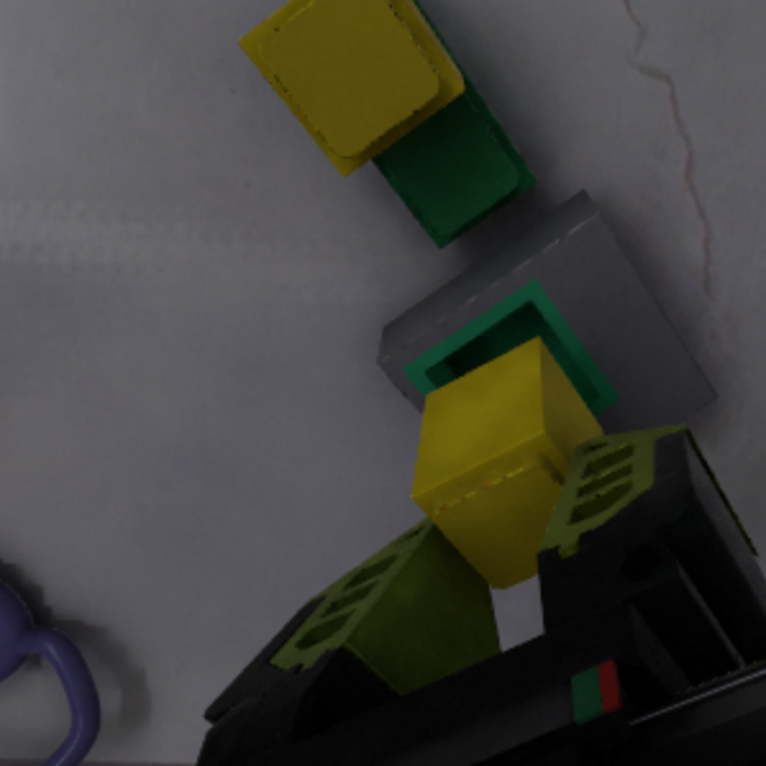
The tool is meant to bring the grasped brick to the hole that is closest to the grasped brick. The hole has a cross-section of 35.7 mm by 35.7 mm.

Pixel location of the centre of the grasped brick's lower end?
x=516, y=413
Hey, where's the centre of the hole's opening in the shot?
x=514, y=384
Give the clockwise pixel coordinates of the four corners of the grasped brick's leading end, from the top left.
x=425, y=395, x=539, y=335, x=603, y=430, x=496, y=482
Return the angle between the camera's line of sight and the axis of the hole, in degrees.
24.1°
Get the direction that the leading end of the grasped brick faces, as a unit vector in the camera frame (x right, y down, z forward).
[-0.08, -0.56, 0.82]
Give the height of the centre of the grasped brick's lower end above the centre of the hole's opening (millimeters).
28.4 mm
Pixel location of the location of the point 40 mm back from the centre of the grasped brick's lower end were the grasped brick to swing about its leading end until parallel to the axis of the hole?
x=530, y=497
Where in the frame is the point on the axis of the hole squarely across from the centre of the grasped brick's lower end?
x=522, y=430
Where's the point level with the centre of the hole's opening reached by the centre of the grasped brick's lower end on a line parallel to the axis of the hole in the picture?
x=508, y=368
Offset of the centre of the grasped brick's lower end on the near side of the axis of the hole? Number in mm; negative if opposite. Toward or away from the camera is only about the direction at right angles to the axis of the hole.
+5.0
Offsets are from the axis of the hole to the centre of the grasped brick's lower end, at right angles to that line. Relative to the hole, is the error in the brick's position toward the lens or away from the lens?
Toward the lens
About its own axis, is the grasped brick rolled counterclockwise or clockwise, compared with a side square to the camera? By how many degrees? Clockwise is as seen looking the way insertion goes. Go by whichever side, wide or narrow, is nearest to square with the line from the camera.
counterclockwise, 31.1°
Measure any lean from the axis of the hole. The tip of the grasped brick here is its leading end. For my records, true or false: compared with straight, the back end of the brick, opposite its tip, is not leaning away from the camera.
False
